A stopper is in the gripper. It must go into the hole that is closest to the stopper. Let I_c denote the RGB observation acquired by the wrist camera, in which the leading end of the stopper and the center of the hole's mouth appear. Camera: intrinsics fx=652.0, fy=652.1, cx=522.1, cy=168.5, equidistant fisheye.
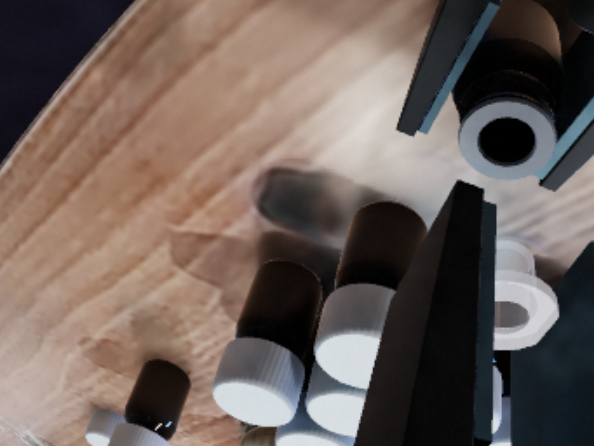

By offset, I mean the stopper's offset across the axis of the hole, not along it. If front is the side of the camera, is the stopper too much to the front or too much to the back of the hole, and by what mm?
Too much to the back, 6.0 mm.
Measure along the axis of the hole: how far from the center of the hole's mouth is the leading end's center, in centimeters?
2.58 cm
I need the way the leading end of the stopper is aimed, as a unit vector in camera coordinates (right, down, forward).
[-0.01, -0.61, 0.79]
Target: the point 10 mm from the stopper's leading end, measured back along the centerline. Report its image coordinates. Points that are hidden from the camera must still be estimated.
[503, 306]
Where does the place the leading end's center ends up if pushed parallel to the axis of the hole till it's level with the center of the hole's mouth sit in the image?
[505, 167]
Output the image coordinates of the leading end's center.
[504, 260]
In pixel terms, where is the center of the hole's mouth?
[507, 142]
